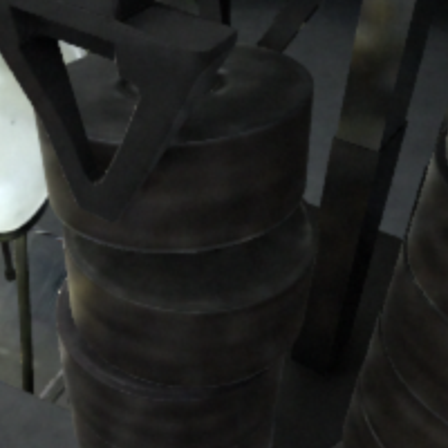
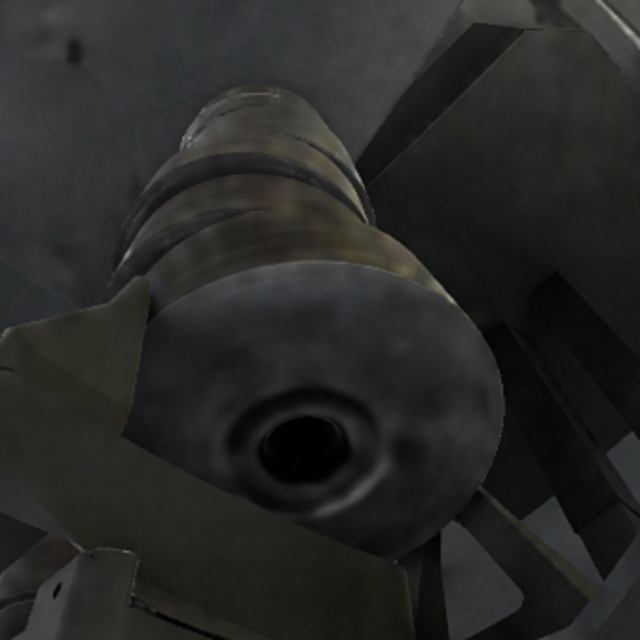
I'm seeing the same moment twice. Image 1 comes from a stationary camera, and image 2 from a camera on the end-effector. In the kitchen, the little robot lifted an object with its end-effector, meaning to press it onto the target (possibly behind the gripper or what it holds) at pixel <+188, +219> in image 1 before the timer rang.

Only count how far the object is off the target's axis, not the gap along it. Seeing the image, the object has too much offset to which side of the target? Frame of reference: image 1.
The left

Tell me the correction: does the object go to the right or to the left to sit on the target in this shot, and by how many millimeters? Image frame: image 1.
To the right, 5.8 millimeters

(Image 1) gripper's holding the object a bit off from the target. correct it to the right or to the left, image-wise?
to the right

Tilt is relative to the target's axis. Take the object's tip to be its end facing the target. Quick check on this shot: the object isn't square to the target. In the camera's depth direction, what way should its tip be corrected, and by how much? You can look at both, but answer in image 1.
Away from the camera, 5°

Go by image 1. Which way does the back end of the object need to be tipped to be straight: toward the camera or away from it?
The back end needs to be tipped toward the camera.

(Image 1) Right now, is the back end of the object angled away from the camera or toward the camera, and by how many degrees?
Away from the camera, 5 degrees

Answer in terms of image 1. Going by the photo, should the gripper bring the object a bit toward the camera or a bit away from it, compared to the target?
A bit toward the camera, 9.6 mm.

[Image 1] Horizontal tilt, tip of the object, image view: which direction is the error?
Right
